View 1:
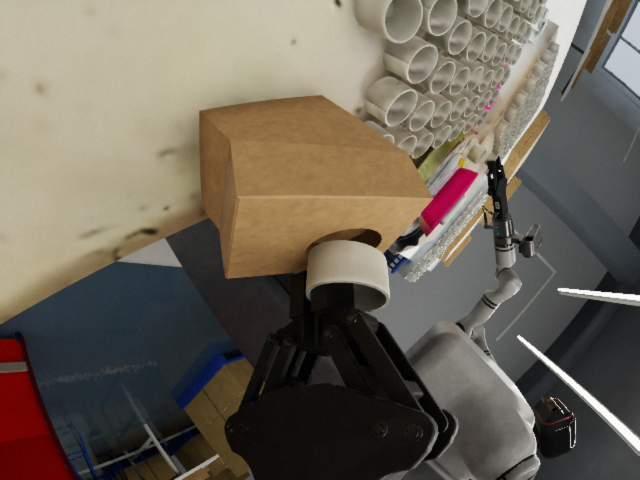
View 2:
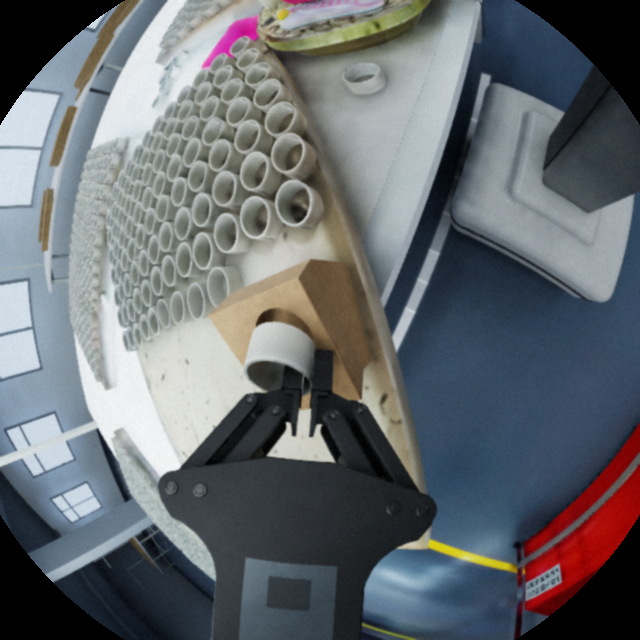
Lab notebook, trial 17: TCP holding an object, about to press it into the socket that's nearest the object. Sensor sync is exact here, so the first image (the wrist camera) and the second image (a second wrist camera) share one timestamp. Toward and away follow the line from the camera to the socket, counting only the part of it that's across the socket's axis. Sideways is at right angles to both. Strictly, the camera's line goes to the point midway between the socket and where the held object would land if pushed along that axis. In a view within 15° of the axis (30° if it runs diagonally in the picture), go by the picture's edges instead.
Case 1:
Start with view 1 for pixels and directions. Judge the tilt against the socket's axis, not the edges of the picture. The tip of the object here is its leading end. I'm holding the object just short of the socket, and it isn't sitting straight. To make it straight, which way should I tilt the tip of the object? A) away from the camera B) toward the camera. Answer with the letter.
B

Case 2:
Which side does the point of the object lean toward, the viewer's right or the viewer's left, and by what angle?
The viewer's right, 15°

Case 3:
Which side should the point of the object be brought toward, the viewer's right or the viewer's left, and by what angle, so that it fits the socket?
The viewer's left, 15°

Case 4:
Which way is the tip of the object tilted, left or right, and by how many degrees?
Right, 15 degrees

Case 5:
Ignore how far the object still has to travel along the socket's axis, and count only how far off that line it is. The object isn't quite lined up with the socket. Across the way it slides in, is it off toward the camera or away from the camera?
away

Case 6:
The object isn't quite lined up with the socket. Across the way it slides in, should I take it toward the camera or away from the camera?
toward
